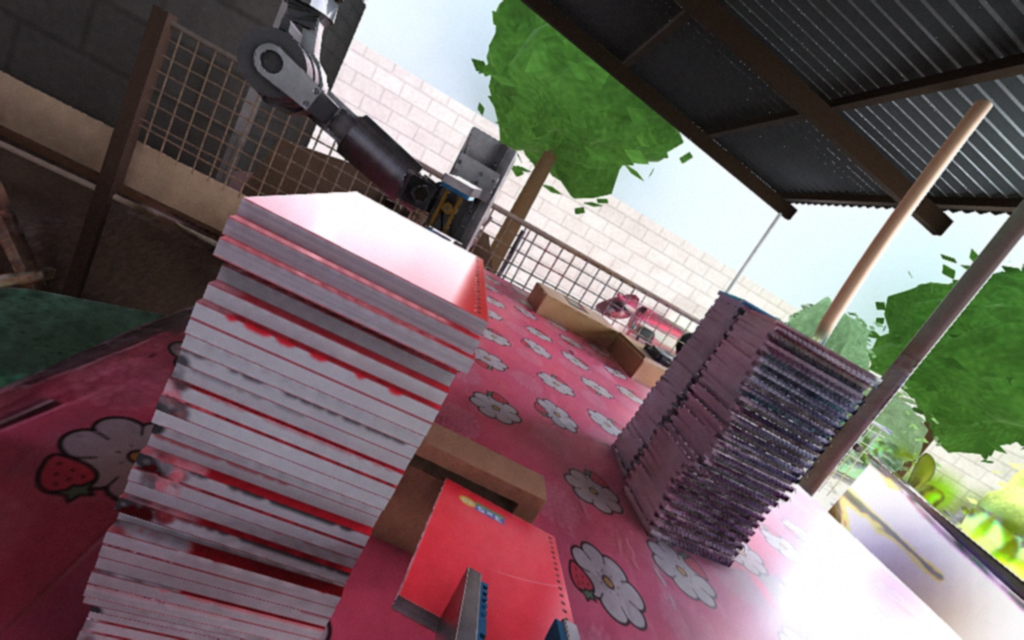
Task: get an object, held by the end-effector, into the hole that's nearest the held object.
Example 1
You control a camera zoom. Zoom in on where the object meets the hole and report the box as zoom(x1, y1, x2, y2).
zoom(320, 340, 620, 640)
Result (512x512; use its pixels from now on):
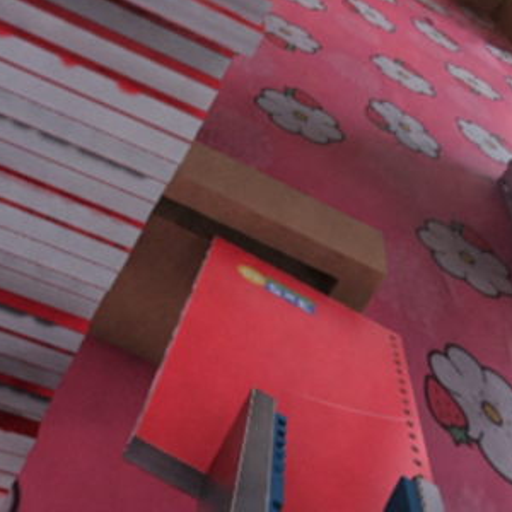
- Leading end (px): x=304, y=292
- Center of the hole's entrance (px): x=242, y=244
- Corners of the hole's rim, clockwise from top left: x=153, y=190, x=339, y=279, x=328, y=297, x=143, y=209
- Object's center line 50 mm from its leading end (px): x=301, y=356
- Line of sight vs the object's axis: 22.0°
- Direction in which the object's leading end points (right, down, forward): [-0.01, 0.02, 1.00]
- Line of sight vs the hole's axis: 34.6°
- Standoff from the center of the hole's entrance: 19 mm
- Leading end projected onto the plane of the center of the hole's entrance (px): x=305, y=262
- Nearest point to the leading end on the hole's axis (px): x=237, y=274
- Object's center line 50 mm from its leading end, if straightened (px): x=299, y=395

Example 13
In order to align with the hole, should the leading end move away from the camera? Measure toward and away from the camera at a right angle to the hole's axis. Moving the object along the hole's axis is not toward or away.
No

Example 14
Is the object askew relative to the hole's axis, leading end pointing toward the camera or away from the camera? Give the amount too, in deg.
Away, 15.2°

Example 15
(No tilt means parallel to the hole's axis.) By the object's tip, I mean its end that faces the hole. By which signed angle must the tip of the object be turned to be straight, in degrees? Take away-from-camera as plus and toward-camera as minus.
-15.2°

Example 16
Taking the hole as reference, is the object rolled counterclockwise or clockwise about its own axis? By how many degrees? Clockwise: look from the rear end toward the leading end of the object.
Counterclockwise, 0.2°
